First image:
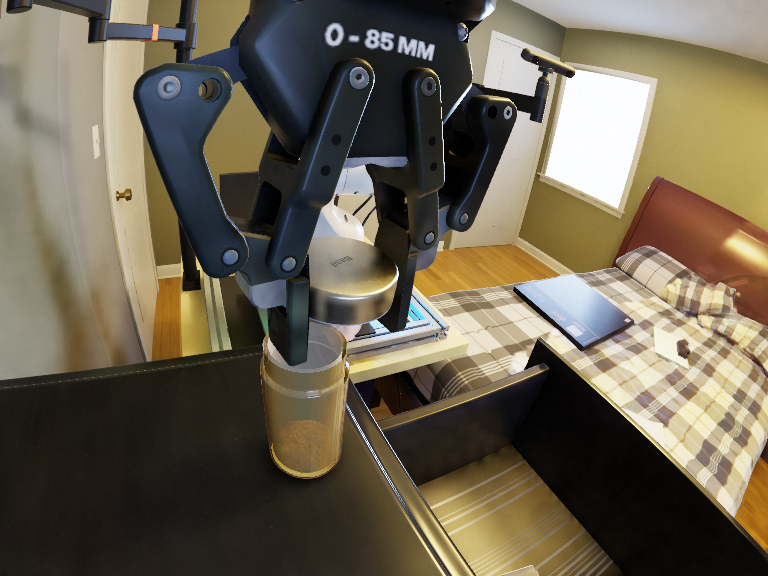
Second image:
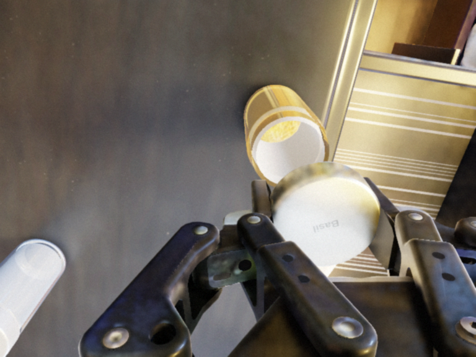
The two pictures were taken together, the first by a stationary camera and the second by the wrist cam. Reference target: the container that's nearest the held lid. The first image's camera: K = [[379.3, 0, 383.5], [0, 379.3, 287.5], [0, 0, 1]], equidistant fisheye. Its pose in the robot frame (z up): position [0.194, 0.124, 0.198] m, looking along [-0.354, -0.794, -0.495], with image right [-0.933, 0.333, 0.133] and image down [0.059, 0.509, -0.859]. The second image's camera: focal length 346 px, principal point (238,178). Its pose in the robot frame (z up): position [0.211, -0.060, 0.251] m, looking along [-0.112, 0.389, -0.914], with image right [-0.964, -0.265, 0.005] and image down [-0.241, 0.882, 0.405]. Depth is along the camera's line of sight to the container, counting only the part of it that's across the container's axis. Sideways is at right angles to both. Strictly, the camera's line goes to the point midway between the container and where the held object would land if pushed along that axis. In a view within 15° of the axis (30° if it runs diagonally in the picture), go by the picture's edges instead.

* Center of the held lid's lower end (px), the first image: (337,290)
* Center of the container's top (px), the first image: (304,362)
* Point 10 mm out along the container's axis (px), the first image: (305,345)
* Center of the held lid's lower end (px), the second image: (318,207)
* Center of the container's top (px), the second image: (287,147)
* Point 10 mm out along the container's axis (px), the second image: (290,153)
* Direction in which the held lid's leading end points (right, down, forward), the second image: [-0.01, -0.48, 0.88]
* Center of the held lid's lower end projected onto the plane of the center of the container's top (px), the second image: (300,168)
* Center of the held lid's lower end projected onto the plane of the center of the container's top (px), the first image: (331,373)

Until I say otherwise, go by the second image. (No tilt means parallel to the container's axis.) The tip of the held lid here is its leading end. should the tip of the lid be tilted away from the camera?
yes

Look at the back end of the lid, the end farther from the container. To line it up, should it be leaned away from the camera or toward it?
Toward it

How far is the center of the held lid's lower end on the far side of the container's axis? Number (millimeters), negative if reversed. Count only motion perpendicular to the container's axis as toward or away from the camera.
14.3

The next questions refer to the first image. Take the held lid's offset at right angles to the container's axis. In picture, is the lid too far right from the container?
Yes

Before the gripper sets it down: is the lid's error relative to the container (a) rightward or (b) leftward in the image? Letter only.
a
